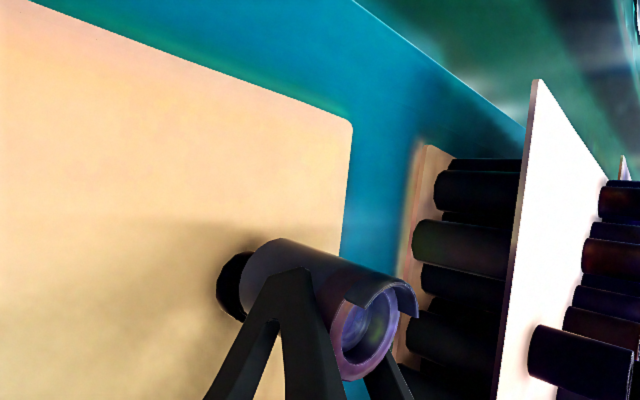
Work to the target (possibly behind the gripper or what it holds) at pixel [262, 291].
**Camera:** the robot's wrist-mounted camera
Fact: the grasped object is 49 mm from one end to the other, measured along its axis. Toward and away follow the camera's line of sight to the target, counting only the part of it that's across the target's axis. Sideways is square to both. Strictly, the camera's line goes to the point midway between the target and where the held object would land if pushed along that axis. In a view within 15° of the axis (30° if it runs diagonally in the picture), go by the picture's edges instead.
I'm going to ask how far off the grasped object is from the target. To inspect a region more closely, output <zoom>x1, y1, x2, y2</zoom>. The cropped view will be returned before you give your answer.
<zoom>200, 150, 450, 400</zoom>
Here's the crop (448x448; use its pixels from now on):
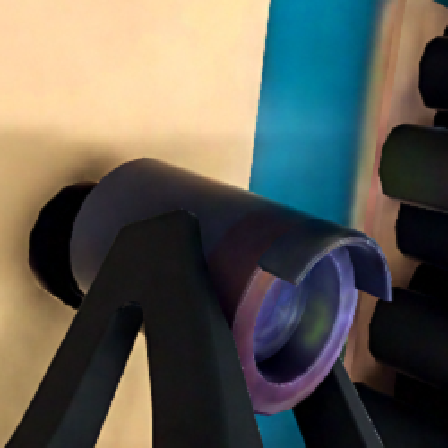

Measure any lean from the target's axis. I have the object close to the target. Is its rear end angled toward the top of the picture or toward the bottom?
Bottom

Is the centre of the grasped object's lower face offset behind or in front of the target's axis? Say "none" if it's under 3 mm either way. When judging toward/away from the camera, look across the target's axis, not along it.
none

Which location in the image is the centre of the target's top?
(112,252)

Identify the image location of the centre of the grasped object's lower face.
(135,231)

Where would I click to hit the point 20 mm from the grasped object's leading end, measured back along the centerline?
(201,265)

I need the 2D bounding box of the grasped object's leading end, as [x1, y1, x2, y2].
[68, 156, 192, 306]

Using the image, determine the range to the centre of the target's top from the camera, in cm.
13.4 cm

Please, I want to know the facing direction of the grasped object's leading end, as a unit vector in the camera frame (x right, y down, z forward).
[-0.67, -0.15, 0.72]

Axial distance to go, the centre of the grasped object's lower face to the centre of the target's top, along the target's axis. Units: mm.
1.6 mm

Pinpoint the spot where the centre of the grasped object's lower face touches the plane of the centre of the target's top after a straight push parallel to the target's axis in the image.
(130,229)

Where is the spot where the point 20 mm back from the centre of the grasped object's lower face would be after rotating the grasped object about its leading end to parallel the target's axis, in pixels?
(205,258)
